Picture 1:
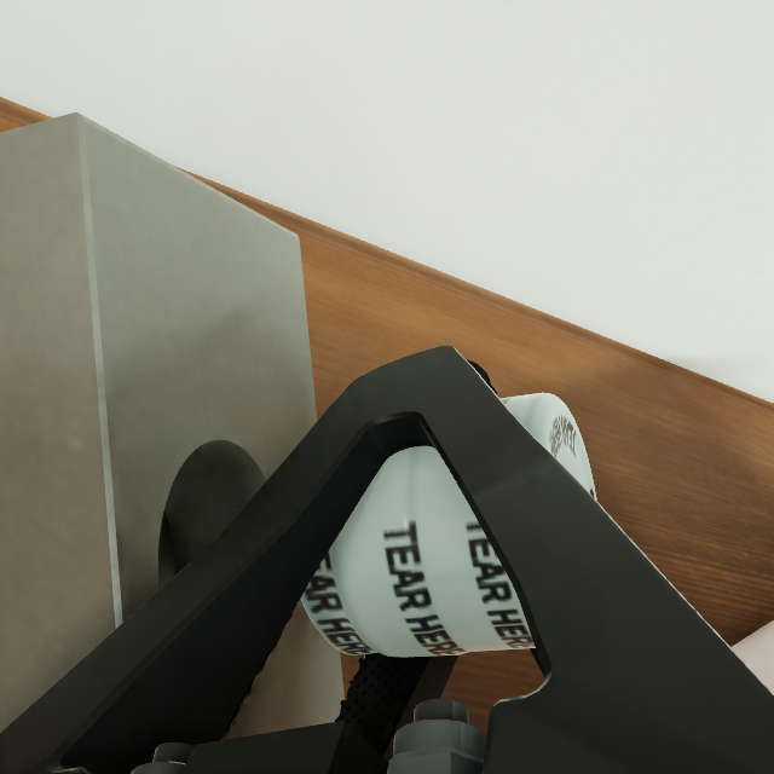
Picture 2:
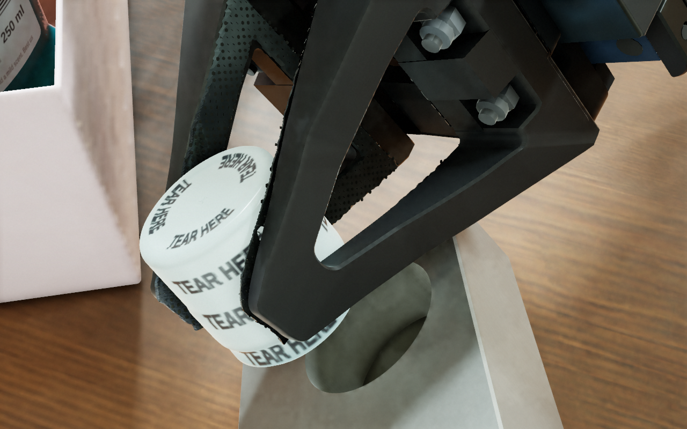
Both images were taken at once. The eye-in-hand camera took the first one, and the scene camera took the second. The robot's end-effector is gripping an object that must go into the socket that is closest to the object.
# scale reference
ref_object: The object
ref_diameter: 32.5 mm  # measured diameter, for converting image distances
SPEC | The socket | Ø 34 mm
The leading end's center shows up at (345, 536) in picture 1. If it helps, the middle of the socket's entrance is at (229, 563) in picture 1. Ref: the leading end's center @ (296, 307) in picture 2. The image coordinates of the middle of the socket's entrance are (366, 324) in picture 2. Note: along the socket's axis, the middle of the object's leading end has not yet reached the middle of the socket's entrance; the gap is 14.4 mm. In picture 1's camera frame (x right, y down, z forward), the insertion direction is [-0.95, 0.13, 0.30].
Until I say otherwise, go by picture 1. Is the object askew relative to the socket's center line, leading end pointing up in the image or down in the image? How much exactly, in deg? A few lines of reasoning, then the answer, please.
Leading end at (345, 536)
10 mm back along its center line: (410, 530)
If it were straight, that would be at (413, 531)
The difference has a component of 1.2 px up in the image
At about 7.47 px/mm, that's 1.2 / 7.47 = 0.2 mm
Its tail end leans asin(0.2 / 10) = 1° that way, so its leading end points down in the image
Answer: 1° down
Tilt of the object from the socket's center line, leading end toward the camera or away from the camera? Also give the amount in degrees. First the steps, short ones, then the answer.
If it were straight, the object would be seen about 69° from end-on
It's seen about 61° from end-on
Its tail end leans 69 - 61 = 8° toward the camera, so its leading end points away from the camera
Answer: 8° away
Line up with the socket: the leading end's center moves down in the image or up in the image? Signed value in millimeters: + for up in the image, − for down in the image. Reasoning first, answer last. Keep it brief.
Leading end at (345, 536), socket at (229, 563)
Gap along the axis ≈ 14.4 mm
Pushed straight in, it lands at (253, 543)
Its miss has a component of 17.9 px up in the image
Scale that way ≈ 7.21 px/mm
Offset = 17.9 / 7.21 = 2.5 mm
Answer: -2.5
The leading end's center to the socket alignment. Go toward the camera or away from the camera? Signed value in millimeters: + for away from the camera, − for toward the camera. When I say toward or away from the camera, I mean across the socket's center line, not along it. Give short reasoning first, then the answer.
Picture 1: leading end at (345, 536), socket at (229, 563)
Picture 2: leading end at (296, 307), socket at (366, 324)
Let g be the gap along the axis, d the offset away from picture 1's camera, and s the offset downward in picture 1
s ≈ -2.5 mm
In picture 1 it looks 16.0 mm out along the axis: 0.87 g + 0.49 d + 0.01 s = 16.0
In picture 2 it looks 7.3 mm across the axis (down is positive): 0.84 d - 0.54 s = 7.3
Solving: g = 14.4 mm, d = 7.1 mm
Answer: -7.1
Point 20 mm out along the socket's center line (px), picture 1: (367, 553)
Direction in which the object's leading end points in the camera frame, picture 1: [-0.90, 0.16, 0.41]
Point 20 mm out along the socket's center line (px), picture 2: (305, 267)
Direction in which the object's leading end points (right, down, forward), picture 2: [0.52, 0.67, 0.53]
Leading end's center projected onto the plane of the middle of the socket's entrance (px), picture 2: (339, 346)
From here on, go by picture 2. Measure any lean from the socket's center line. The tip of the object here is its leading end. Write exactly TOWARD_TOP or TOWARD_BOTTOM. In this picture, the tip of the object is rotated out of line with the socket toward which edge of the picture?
TOWARD_BOTTOM
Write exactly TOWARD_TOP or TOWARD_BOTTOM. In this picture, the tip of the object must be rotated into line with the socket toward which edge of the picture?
TOWARD_TOP
